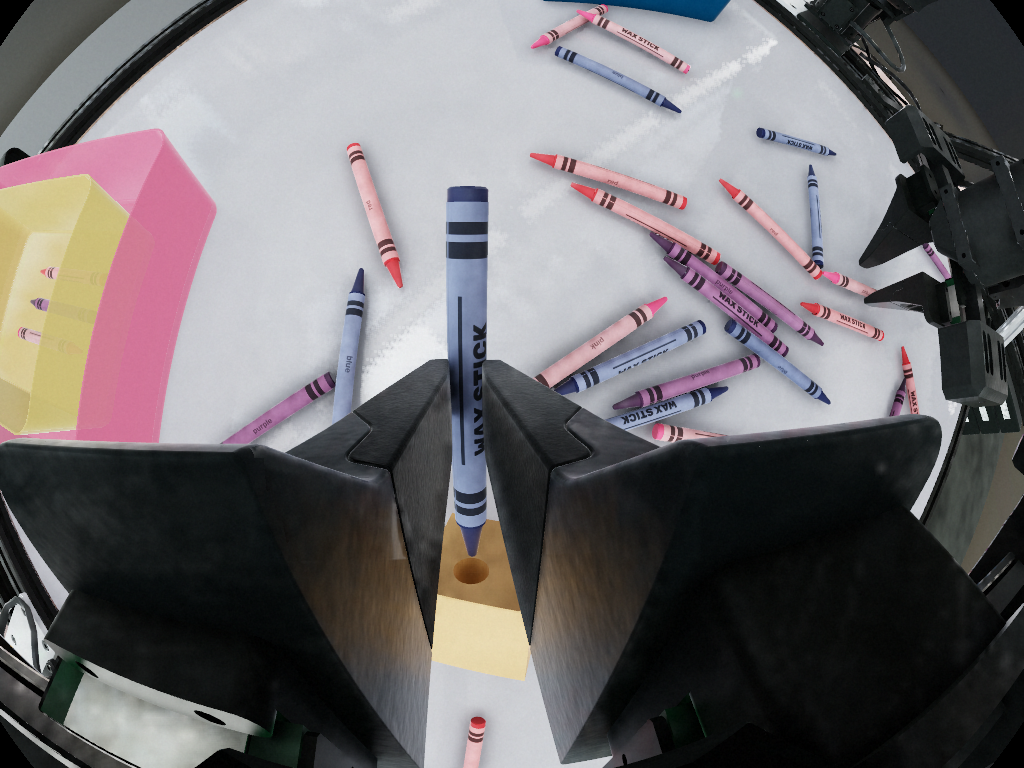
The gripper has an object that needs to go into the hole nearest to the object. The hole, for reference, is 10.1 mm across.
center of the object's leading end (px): (472, 554)
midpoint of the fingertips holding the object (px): (467, 386)
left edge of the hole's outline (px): (453, 571)
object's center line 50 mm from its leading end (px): (467, 392)
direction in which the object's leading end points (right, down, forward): [-0.03, 0.92, 0.39]
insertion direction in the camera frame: [-0.03, 0.92, 0.40]
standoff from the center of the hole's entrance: 4.3 mm
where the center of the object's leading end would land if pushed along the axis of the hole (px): (472, 564)
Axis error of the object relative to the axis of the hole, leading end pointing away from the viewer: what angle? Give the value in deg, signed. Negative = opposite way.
0
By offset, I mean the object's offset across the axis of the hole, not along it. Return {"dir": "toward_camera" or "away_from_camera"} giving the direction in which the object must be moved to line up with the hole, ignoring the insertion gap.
{"dir": "toward_camera"}
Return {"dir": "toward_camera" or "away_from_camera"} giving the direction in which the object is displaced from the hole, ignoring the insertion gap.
{"dir": "away_from_camera"}
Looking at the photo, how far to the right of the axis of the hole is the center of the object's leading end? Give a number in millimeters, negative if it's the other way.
0.6
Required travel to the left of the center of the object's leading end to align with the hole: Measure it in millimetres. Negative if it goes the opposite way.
0.6
